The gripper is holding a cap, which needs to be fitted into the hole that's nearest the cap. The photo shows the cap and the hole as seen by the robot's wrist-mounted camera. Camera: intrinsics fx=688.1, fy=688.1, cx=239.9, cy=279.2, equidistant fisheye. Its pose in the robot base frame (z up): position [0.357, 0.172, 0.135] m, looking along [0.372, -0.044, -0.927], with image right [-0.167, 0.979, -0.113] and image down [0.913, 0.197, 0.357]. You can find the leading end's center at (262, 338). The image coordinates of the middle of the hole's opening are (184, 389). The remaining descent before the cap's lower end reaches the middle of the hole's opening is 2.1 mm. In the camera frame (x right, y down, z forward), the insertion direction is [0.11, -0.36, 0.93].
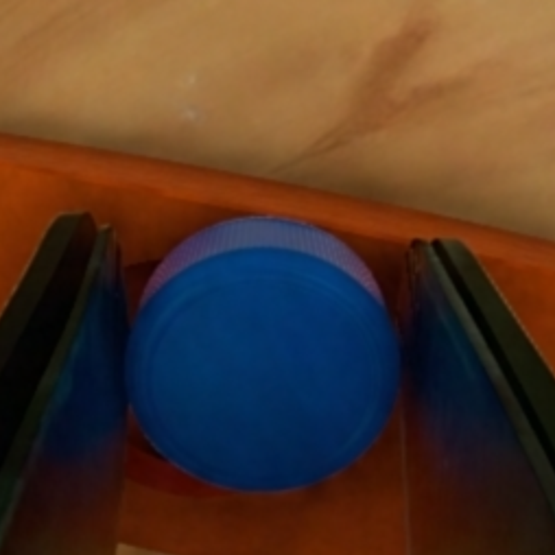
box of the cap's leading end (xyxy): [136, 216, 386, 442]
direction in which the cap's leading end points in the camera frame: [0.03, -0.35, 0.93]
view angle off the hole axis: 32°
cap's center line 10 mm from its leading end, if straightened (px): (254, 378)
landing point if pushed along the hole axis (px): (263, 331)
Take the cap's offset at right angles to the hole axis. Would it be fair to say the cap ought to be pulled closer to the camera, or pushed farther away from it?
pushed
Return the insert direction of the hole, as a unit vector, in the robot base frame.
[0.00, 0.00, -1.00]
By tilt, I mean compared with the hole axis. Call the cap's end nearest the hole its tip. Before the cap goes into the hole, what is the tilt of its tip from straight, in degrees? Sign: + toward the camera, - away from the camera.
-2°
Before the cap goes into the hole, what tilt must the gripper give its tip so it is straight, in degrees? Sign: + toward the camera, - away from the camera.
+2°
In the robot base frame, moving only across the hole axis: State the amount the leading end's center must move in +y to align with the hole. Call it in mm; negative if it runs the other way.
-8.6
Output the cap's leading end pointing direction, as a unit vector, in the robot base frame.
[0.02, -0.09, -1.00]
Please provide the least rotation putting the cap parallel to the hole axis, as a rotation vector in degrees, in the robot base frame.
[5, 1, 0]
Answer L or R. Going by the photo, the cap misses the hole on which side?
R
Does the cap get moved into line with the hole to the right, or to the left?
left
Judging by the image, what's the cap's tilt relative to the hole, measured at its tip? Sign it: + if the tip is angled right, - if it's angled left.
-5°
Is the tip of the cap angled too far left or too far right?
Too far left
